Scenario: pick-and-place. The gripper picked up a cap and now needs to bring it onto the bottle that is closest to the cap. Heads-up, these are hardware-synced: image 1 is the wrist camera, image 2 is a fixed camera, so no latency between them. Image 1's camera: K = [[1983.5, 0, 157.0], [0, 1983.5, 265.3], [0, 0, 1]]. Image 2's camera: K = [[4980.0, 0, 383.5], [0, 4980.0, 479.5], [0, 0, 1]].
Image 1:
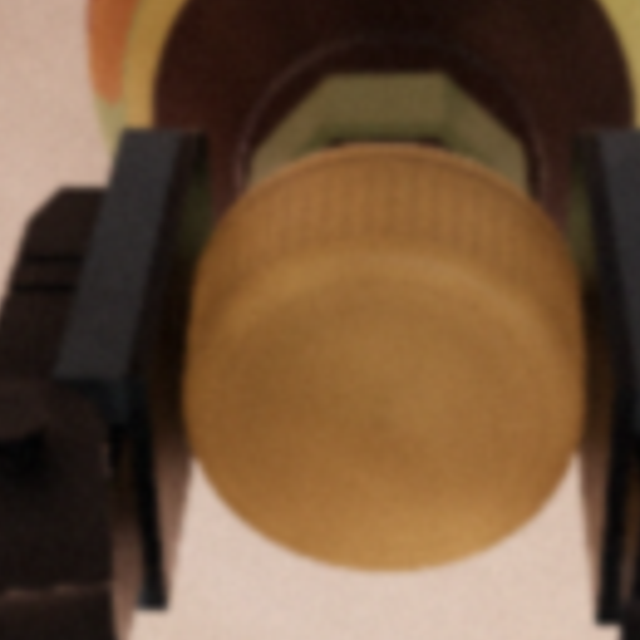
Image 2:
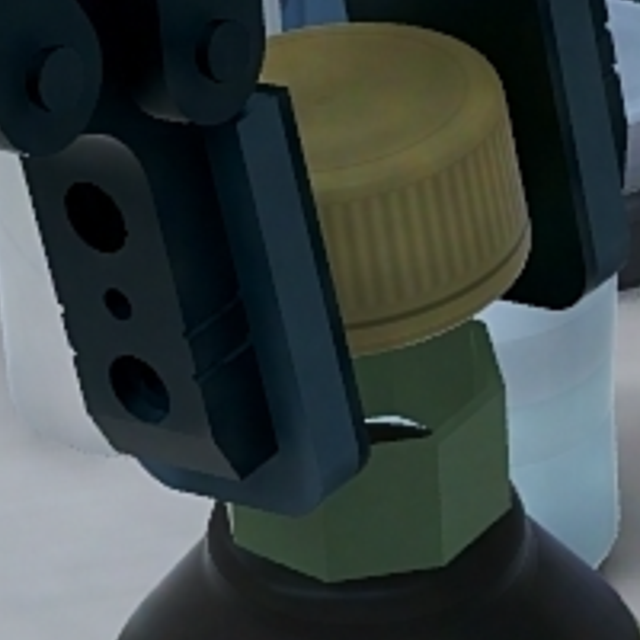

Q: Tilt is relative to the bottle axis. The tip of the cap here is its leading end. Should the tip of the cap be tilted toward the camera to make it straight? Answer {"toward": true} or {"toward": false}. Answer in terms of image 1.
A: {"toward": false}

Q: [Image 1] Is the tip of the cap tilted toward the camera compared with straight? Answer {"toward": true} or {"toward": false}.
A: {"toward": true}
